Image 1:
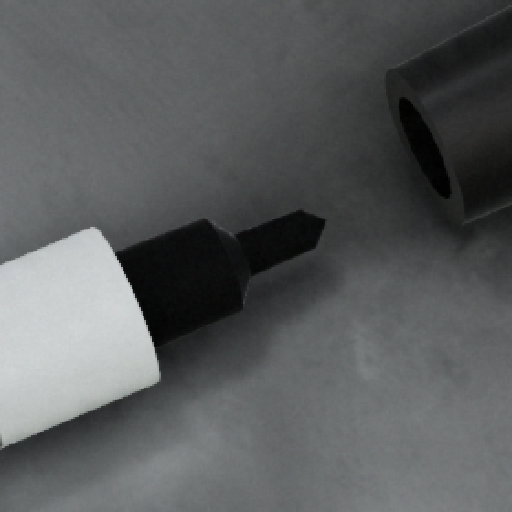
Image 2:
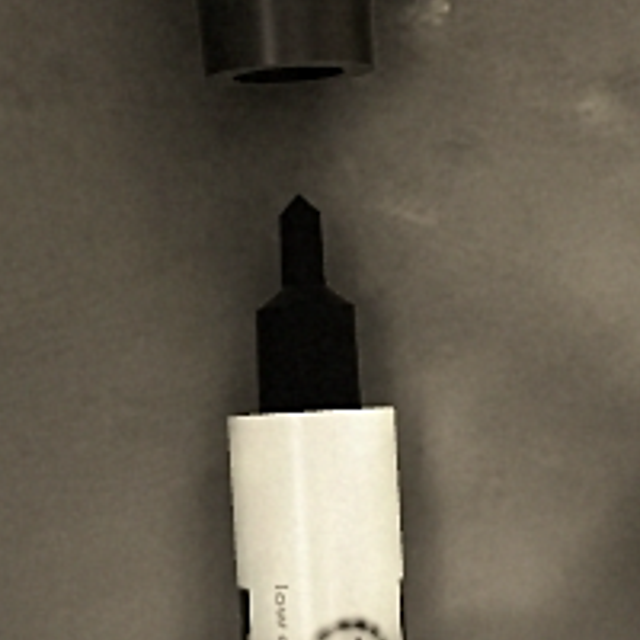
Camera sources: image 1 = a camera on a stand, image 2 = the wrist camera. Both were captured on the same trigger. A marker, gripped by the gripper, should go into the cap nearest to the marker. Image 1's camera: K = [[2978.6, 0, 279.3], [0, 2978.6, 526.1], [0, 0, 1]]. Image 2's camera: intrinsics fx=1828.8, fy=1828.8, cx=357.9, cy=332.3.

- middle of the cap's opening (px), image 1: (424, 148)
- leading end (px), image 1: (326, 220)
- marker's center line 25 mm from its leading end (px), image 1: (85, 321)
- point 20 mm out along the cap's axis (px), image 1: (234, 238)
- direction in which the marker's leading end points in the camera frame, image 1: [0.90, -0.39, 0.17]
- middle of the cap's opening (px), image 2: (289, 74)
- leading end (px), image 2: (298, 192)
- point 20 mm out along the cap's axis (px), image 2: (305, 288)
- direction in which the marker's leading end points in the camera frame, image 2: [-0.06, -1.00, 0.05]
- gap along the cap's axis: 11 mm
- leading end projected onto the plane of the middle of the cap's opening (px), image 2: (290, 80)
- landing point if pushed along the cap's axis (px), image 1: (427, 172)
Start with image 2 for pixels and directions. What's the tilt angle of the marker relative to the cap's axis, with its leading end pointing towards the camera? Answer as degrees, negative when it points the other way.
-3.4
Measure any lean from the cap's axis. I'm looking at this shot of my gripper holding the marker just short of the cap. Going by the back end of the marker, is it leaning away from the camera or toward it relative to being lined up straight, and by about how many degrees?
Toward the camera, 3.4°
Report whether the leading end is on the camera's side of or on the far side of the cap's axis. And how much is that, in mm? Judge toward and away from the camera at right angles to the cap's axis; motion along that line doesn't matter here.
far side, 4 mm
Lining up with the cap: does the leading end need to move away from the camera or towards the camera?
towards
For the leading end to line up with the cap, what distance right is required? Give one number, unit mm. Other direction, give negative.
0
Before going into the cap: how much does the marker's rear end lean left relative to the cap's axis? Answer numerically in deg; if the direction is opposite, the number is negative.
1.1
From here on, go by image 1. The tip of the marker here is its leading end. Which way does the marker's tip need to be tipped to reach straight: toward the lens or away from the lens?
Toward the lens, by 2.2°.
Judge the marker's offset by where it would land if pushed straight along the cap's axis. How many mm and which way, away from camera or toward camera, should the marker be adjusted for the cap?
3 mm toward the camera.
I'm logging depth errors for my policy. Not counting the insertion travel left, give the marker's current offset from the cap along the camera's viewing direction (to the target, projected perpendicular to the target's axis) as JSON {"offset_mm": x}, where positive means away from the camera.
{"offset_mm": 3}
